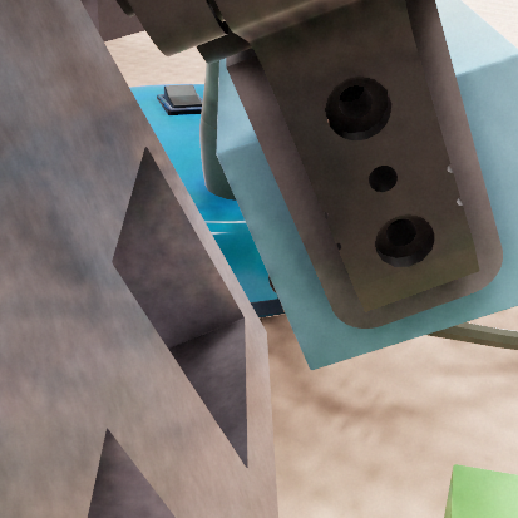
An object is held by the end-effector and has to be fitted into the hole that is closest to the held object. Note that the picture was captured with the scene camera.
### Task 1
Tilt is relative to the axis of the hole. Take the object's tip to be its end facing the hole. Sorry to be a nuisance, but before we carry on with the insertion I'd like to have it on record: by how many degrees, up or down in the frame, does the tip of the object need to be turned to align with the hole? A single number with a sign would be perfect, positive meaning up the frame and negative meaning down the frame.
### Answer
-4.2°

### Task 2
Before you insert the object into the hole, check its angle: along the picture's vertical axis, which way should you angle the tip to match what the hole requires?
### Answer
Down

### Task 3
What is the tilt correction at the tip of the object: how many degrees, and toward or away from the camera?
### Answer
1.5° away from the camera

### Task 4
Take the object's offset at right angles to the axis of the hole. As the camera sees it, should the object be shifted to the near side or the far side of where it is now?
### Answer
the far side

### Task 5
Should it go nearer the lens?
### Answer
No

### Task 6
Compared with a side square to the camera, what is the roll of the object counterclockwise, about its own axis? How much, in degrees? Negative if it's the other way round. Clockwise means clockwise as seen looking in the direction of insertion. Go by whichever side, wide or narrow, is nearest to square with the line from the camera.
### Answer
27.1

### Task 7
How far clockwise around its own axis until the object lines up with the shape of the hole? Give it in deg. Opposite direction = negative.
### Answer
2.5

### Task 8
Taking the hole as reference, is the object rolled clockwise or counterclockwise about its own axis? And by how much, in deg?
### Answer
Counterclockwise, 2.5°
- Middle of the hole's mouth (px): (193, 296)
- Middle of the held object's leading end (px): (261, 206)
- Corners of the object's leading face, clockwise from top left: (218, 58), (291, 240), (310, 372), (215, 154)
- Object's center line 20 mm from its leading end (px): (395, 162)
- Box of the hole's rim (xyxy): [111, 144, 247, 470]
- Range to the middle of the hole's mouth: 11.3 cm
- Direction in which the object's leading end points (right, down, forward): [-0.95, 0.31, 0.06]
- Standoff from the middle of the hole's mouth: 14.7 mm
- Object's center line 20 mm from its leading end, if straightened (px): (391, 152)
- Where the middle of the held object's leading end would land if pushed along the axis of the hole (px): (168, 246)
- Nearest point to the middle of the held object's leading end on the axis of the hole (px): (285, 258)
